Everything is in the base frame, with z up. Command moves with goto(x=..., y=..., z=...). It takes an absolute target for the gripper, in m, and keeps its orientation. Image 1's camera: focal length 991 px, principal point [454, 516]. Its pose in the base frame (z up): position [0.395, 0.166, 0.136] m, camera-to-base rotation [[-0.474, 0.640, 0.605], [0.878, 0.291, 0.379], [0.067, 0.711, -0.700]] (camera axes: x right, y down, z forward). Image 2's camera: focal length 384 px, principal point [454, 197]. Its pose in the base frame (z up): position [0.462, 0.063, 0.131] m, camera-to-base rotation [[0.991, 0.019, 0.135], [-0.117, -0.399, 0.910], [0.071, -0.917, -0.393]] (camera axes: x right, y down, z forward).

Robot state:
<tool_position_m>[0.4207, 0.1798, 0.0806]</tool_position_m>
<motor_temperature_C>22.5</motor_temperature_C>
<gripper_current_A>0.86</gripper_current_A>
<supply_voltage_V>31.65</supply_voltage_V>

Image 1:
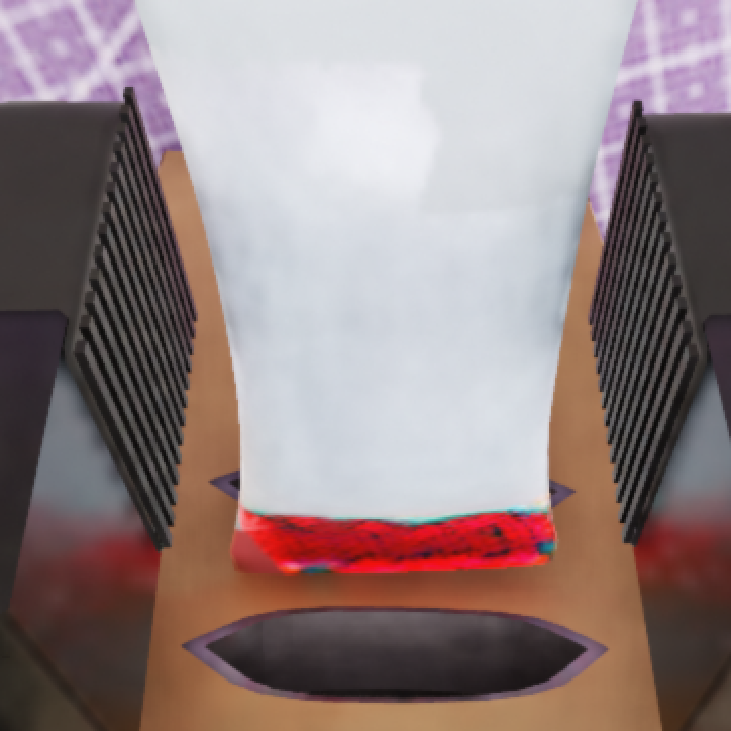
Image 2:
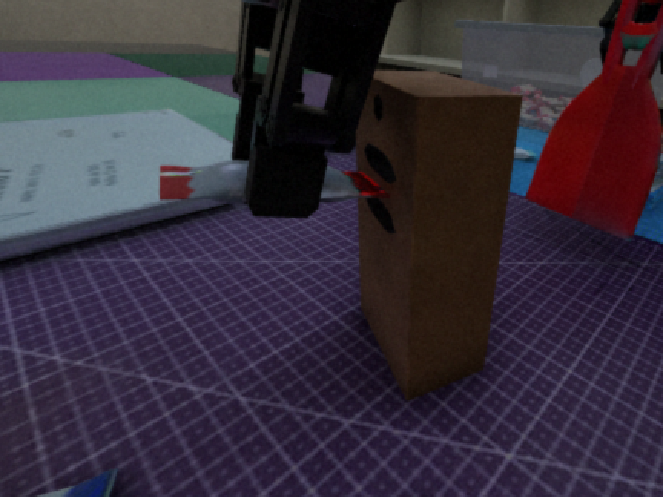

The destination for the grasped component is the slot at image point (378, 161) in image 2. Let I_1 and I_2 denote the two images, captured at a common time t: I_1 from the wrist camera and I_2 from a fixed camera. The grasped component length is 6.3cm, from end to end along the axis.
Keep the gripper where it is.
goto(x=0.4207, y=0.1798, z=0.0806)
